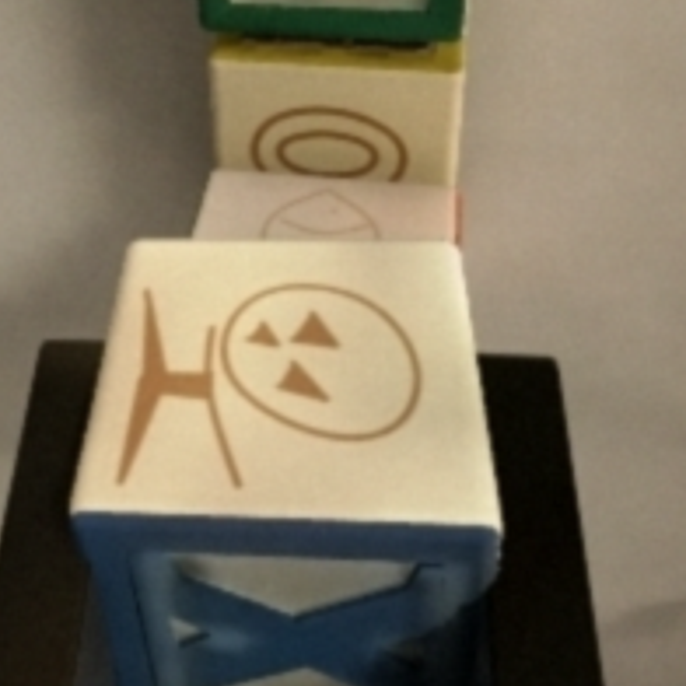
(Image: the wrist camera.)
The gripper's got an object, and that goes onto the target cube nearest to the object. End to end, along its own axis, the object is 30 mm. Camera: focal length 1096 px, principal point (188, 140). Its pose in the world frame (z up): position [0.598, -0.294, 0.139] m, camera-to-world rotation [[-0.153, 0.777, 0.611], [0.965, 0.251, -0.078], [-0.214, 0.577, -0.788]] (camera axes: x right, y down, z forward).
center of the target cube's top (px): (331, 119)
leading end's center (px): (295, 350)
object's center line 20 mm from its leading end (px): (289, 526)
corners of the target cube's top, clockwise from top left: (204, 56), (465, 68), (456, 181), (213, 164)
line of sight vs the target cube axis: 35 degrees
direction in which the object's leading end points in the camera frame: [0.11, -0.57, 0.81]
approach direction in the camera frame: [0.21, -0.58, 0.79]
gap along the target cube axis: 33 mm
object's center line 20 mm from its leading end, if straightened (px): (262, 525)
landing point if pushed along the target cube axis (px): (333, 151)
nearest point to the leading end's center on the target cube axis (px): (292, 315)
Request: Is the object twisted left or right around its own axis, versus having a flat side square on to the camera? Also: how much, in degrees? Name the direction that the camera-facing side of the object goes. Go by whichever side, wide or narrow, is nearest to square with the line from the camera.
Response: 4 degrees left
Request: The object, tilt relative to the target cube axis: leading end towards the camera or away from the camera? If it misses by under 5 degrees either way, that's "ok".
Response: ok
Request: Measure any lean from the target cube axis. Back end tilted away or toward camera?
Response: toward
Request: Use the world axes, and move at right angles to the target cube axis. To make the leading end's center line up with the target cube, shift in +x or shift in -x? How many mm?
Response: 5 mm -x
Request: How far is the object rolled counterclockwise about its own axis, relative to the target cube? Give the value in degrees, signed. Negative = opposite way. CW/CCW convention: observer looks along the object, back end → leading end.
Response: +1
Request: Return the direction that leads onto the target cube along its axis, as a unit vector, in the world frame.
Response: [0.00, 0.00, -1.00]
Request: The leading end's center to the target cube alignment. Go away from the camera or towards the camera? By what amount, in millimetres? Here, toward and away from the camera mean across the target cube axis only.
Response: 5 mm towards
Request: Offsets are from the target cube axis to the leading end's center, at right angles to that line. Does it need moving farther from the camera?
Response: No.
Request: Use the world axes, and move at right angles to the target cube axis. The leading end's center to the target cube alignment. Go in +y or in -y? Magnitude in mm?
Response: 1 mm -y
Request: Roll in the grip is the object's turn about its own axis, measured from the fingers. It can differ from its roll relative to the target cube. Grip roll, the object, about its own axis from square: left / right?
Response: left
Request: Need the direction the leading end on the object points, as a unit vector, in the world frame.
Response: [0.04, -0.10, -0.99]
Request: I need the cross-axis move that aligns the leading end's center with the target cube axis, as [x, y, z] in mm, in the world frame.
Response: [-4.5, -1.3, 0.0]
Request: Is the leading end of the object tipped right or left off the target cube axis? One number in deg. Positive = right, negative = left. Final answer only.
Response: -6
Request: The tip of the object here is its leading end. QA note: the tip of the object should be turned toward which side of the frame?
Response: Right
